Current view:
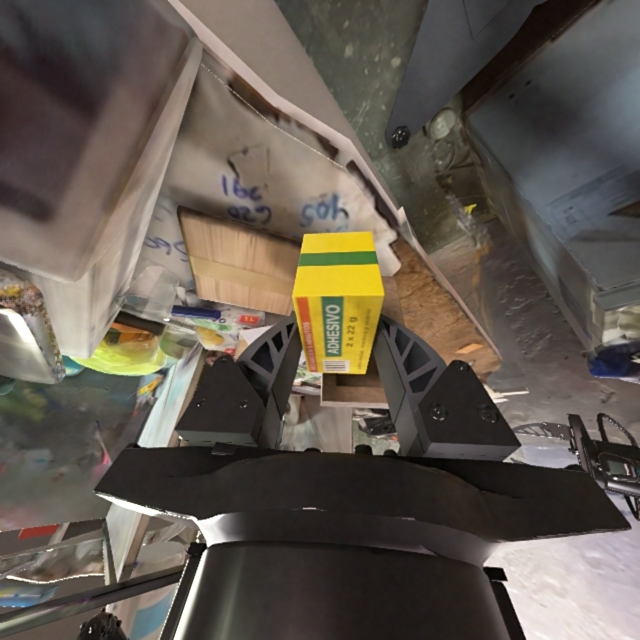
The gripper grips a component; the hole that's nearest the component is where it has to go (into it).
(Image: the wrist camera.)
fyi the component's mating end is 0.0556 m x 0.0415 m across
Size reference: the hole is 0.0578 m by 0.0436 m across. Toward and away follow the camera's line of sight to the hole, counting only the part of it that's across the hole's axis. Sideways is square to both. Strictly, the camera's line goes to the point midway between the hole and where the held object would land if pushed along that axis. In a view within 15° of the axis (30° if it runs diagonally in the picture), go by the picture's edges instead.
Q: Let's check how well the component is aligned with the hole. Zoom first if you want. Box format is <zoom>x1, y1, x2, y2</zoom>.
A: <zoom>230, 240, 420, 430</zoom>
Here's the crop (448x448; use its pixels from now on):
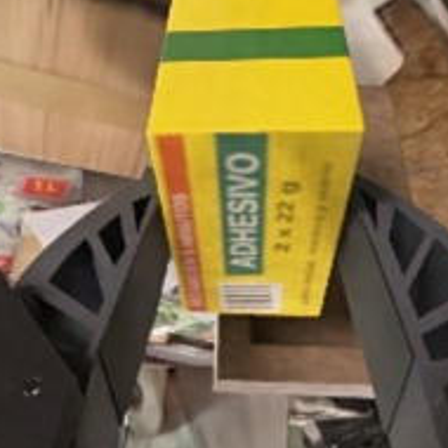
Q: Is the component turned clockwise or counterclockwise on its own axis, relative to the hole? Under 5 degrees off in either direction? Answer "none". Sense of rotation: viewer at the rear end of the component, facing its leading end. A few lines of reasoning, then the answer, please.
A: Across its leading end, its midline runs from (191, 239) to (312, 240)
Matched to the hole, that would run from (191, 240) to (312, 239)
So it's rolled about 1° clockwise
=> none
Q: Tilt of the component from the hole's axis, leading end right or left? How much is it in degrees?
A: 9 degrees right
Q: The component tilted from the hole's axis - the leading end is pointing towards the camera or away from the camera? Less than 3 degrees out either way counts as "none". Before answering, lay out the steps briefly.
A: Leading end at (251, 239)
50 mm back along its center line: (249, 133)
If it were straight, that would be at (272, 156)
The difference has a component of 16.3 px away from the camera
At about 3.14 px/mm, that's 16.3 / 3.14 = 5.2 mm
Its rear end leans asin(5.2 / 50) = 6° that way, so its leading end points towards the camera
=> Towards
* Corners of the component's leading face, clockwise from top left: (197, 178), (306, 178), (319, 316), (184, 314)
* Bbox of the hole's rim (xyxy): [248, 196, 377, 349]
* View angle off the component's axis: 34 degrees
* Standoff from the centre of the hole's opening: 16.7 mm
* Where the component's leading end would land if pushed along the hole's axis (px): (246, 259)
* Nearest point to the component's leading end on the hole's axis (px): (317, 248)
